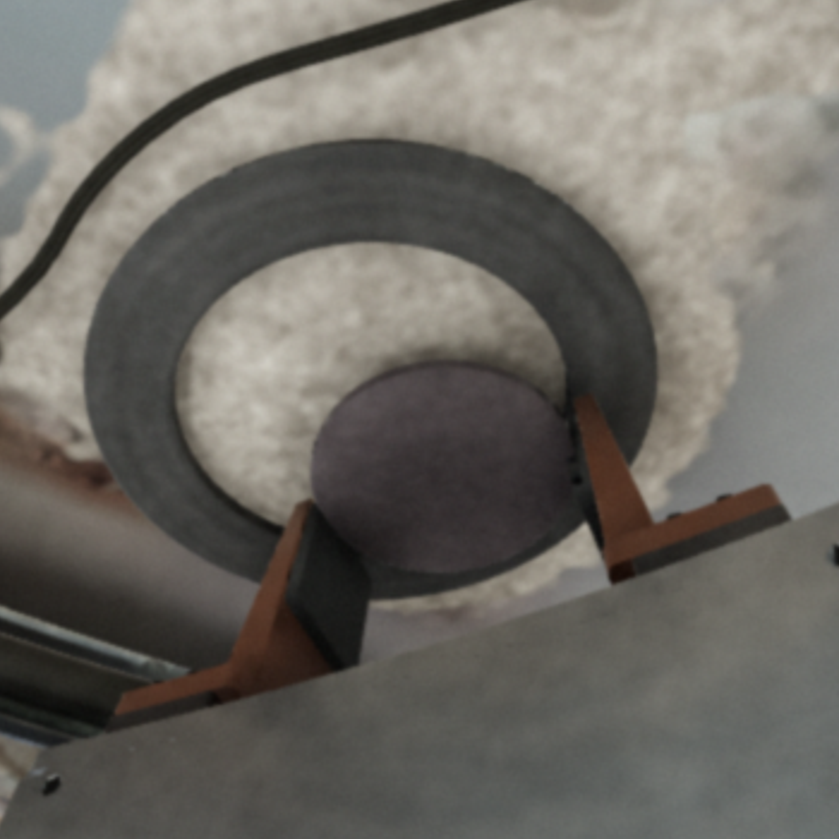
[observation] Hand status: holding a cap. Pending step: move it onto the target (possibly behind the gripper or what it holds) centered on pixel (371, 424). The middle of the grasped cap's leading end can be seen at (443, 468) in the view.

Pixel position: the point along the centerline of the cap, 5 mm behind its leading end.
(444, 483)

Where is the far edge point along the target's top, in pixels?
(389, 603)

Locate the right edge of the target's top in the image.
(653, 406)

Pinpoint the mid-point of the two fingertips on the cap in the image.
(461, 500)

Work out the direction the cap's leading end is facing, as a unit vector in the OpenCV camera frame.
[-0.03, -0.61, 0.79]

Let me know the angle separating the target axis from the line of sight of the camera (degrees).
40.1°

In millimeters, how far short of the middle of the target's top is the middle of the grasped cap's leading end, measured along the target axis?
3.6 mm

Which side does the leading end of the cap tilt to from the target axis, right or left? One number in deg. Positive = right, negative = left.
1.6

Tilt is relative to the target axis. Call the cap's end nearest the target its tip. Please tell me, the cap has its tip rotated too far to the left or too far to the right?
Too far to the right.

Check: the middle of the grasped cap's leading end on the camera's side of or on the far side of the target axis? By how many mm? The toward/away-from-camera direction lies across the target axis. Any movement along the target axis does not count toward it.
Far side, 10.9 mm

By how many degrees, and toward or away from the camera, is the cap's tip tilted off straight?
3.2 degrees, away from the camera.
